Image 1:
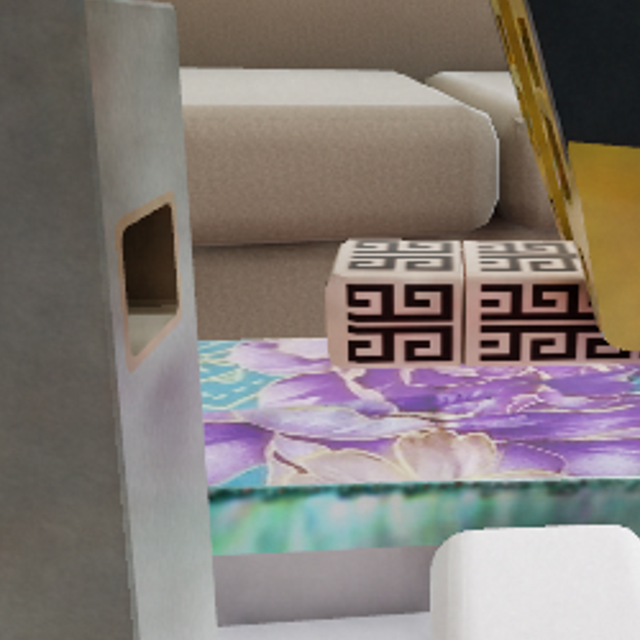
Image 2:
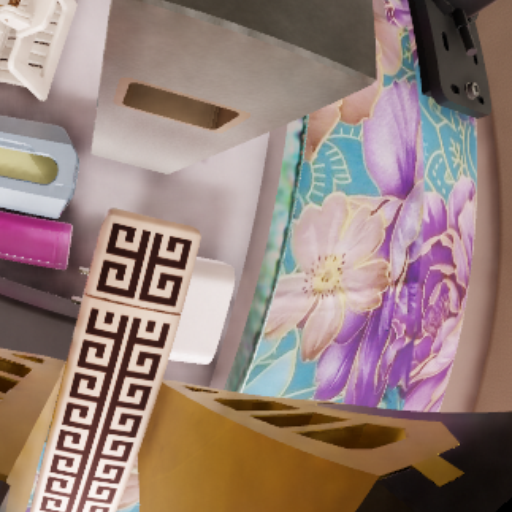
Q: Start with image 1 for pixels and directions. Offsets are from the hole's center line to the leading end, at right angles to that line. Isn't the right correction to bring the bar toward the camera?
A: Yes
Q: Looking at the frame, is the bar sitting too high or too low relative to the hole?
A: Too low
